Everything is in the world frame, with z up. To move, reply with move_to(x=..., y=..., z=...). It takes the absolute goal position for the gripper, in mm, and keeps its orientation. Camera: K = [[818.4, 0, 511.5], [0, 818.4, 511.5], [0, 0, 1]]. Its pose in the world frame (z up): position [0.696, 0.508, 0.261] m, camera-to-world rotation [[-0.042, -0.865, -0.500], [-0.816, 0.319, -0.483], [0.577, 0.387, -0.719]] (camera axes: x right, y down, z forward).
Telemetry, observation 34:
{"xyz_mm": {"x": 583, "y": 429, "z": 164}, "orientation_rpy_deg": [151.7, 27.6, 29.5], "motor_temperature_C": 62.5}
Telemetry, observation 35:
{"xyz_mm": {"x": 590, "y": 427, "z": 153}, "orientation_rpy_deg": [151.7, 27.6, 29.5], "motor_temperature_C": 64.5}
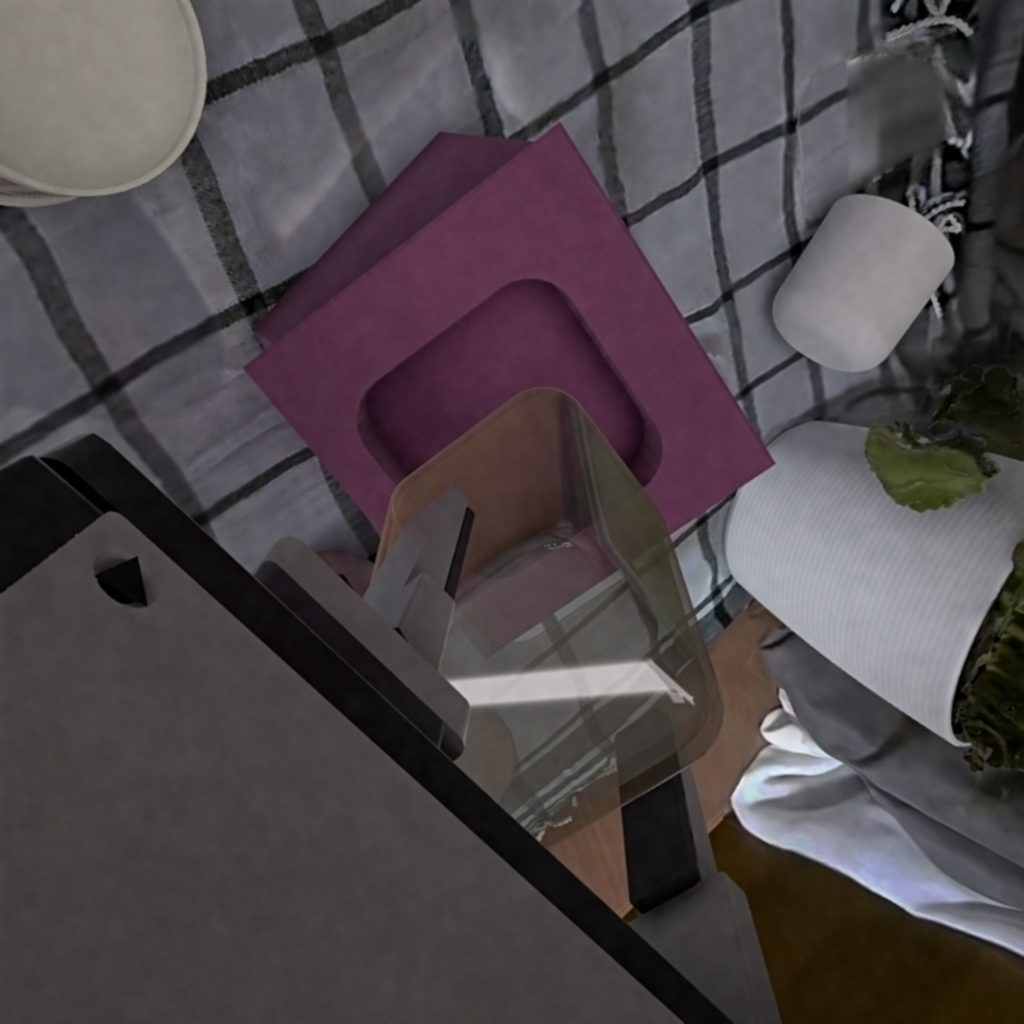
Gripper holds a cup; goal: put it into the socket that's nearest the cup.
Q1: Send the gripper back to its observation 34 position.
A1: move_to(x=583, y=429, z=164)
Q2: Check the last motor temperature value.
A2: 64.5 C
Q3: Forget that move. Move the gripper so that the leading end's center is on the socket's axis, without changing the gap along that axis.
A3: move_to(x=614, y=427, z=147)
